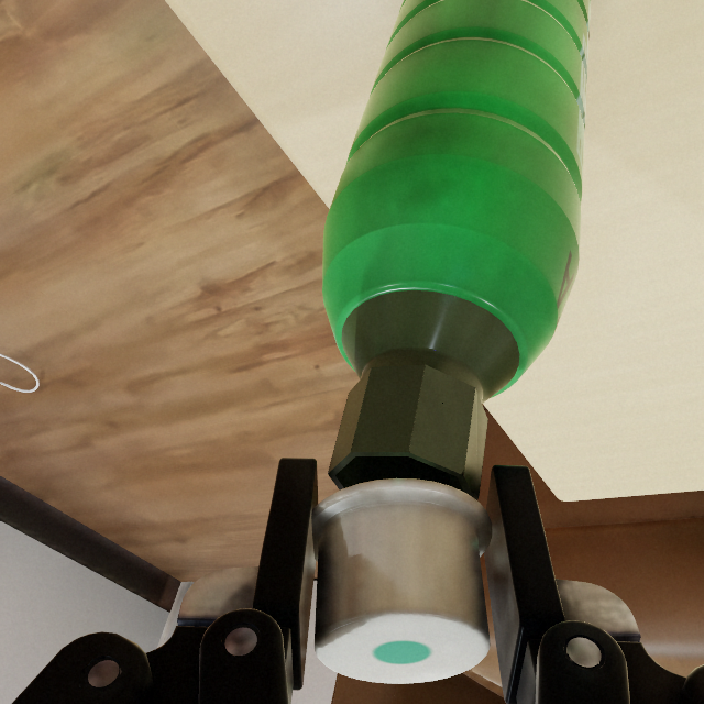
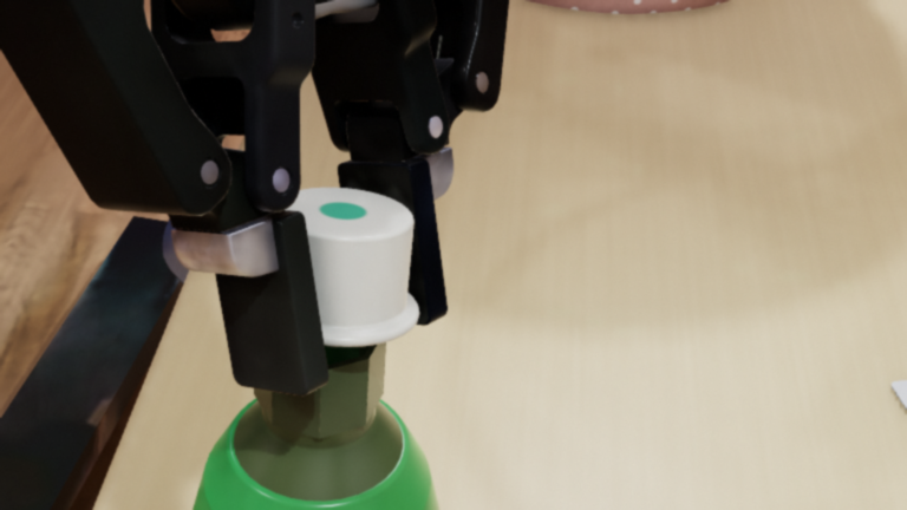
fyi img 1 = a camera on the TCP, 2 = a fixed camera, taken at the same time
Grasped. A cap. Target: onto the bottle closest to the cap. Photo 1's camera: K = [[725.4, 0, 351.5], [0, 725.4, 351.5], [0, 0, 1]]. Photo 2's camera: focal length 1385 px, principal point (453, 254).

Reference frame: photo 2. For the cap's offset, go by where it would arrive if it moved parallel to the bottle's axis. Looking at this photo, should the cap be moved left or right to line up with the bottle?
It should be moved left.
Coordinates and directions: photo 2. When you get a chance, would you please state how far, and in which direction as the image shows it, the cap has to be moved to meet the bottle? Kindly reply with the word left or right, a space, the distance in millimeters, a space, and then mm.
left 3.3 mm
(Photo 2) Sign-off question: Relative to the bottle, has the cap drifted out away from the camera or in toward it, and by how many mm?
In toward the camera, 2.3 mm
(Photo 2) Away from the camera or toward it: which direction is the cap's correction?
Away from the camera.
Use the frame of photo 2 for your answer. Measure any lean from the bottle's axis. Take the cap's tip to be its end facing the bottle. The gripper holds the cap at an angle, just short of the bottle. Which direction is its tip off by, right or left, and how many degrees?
Left, 3 degrees
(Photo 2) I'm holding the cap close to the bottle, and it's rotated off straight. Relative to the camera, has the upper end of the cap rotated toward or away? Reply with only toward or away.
away
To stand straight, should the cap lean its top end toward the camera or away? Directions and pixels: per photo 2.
toward
